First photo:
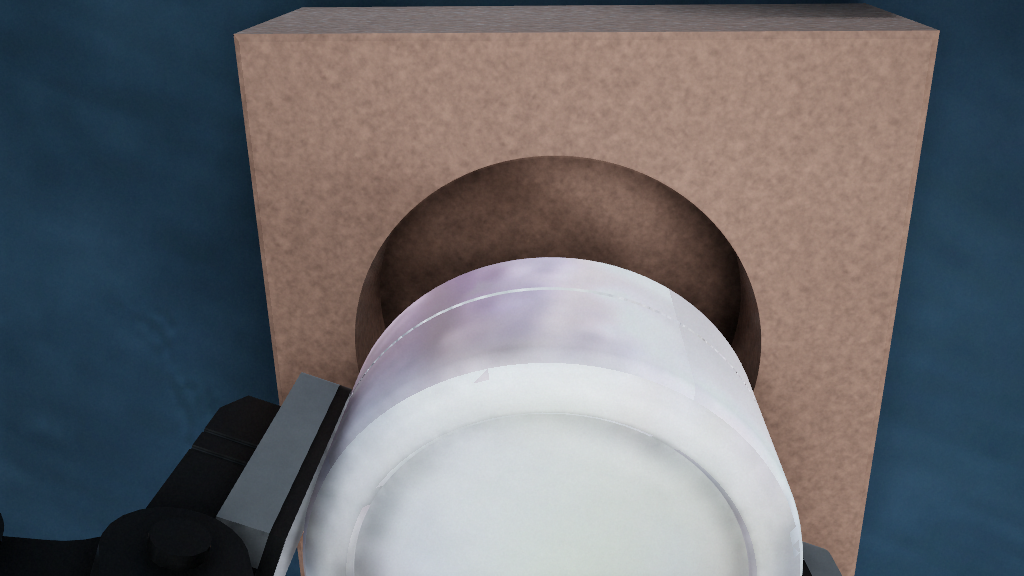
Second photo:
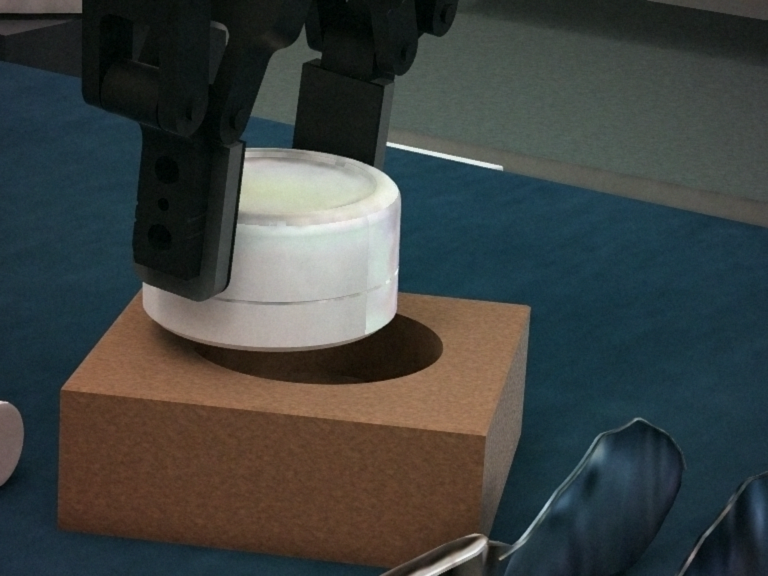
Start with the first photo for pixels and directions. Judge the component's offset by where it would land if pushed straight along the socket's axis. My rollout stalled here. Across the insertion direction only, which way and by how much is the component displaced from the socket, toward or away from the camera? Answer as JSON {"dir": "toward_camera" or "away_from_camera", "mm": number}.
{"dir": "away_from_camera", "mm": 11}

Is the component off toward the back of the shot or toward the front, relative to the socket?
Toward the back

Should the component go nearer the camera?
Yes
